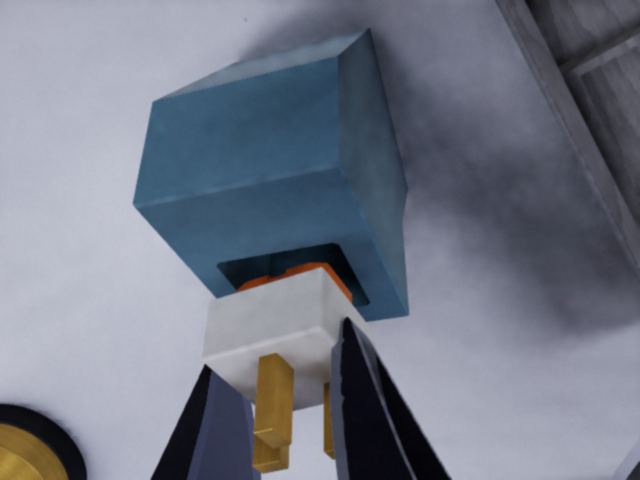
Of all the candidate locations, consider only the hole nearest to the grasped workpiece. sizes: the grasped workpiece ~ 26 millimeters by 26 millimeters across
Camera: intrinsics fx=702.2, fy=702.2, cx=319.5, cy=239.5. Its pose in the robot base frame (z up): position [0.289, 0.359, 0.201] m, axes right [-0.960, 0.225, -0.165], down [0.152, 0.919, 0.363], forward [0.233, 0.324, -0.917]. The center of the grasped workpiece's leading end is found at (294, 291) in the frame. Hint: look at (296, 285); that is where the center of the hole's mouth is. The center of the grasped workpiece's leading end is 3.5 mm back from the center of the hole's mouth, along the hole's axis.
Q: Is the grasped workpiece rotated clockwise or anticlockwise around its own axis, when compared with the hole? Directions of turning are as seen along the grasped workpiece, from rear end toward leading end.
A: Anticlockwise
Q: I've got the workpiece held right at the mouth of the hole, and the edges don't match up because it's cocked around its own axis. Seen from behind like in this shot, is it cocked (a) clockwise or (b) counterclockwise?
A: b
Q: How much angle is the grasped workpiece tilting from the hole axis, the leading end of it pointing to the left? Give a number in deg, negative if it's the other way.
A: 0
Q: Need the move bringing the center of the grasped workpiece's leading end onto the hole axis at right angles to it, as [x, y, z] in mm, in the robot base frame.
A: [0.8, 2.7, -1.9]
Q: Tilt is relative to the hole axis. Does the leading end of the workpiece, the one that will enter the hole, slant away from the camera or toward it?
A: away
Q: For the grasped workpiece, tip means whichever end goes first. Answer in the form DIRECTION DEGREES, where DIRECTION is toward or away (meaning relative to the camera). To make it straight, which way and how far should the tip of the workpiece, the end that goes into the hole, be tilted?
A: toward 6
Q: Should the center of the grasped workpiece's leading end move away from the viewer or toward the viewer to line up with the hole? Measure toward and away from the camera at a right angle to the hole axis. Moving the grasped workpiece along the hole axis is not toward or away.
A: Away
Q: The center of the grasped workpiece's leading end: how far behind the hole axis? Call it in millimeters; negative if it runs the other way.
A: -3.4
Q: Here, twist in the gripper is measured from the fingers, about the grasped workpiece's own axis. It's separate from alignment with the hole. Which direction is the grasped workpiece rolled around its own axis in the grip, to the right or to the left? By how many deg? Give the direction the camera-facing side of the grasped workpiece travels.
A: 0°
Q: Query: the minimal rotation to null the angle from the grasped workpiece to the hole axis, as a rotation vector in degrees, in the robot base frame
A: [-6, 2, -1]
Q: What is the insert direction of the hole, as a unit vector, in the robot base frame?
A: [0.00, -0.57, -0.82]
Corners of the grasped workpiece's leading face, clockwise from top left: (231, 284), (324, 255), (356, 298), (268, 322)
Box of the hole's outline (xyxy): [214, 241, 371, 321]
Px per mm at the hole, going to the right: 4.6
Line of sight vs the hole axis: 59°
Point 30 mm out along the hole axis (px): (292, 417)
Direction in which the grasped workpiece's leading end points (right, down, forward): [0.01, -0.76, 0.65]
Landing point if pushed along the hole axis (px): (295, 276)
